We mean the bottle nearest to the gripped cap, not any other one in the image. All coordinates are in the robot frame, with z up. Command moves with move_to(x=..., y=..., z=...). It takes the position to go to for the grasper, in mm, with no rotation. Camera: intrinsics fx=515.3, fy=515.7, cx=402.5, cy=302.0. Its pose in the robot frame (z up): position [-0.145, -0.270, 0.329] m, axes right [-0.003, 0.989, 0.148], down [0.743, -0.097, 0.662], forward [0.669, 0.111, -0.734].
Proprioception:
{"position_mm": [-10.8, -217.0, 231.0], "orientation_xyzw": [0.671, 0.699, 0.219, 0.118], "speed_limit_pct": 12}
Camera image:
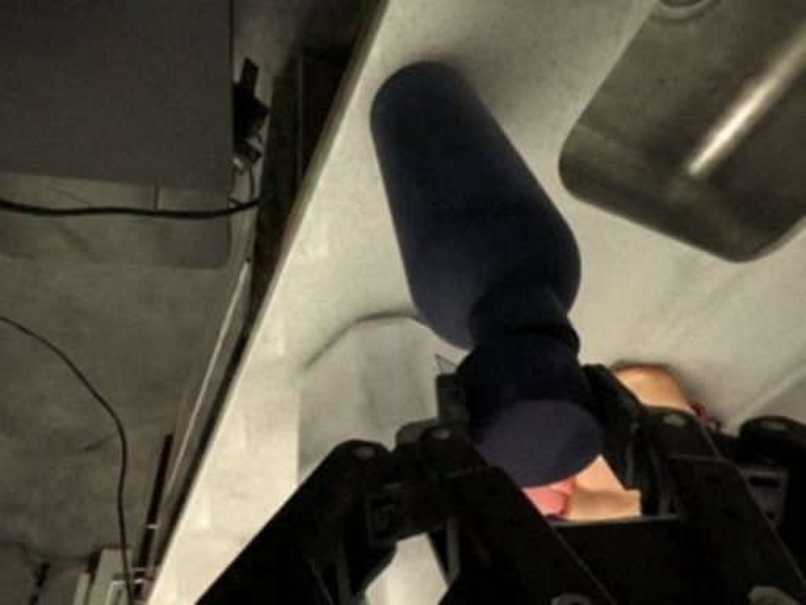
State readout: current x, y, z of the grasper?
[-10.8, -217.0, 231.0]

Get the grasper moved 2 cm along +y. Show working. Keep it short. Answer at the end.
Now at [-10.8, -217.0, 231.0]
Move by [0.0, 20.0, 0.0]
x: -10.8 + 0.0 = -10.8
y: -217.0 + 20.0 = -197.0
z: 231.0 + 0.0 = 231.0
Answer: move_to(x=-10.8, y=-197.0, z=231.0)
